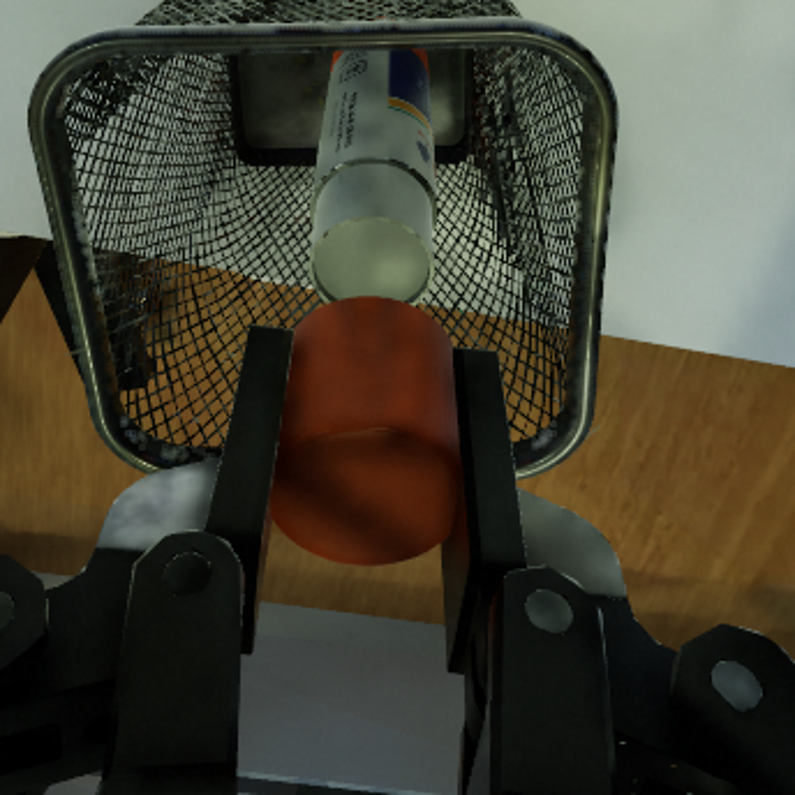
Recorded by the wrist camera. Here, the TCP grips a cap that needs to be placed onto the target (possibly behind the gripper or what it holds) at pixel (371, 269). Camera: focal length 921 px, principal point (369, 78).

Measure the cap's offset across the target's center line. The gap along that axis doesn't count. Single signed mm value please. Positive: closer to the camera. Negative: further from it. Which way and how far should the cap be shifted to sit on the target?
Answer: -5
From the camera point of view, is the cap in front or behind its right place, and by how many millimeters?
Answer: In front, 5 mm
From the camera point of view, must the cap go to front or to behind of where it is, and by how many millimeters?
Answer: To behind, 5 mm
